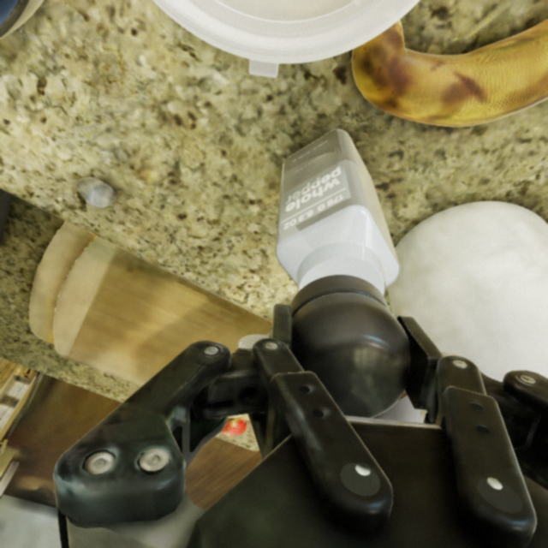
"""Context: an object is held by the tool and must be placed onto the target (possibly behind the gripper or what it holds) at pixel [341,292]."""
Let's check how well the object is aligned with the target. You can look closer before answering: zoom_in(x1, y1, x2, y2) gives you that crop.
zoom_in(250, 210, 500, 460)
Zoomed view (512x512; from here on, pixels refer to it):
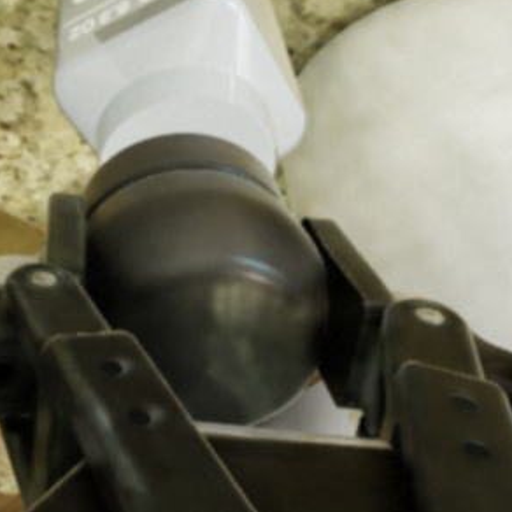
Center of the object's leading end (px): (178, 221)
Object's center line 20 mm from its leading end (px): (189, 278)
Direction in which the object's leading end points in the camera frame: [0.04, -0.49, 0.87]
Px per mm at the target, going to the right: 4.3
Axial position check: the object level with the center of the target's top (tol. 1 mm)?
No
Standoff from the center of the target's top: 11.1 mm
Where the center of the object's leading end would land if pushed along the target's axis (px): (175, 188)
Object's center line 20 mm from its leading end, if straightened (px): (185, 289)
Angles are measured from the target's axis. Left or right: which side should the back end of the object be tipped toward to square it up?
Left
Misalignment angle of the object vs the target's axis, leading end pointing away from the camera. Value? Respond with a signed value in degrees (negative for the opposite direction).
9
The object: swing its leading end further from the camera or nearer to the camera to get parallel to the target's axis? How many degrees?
9 deg nearer
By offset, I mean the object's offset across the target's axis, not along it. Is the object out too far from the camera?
Yes
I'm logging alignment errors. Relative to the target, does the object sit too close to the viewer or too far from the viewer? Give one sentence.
It sits too far from the viewer.
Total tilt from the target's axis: 10 deg
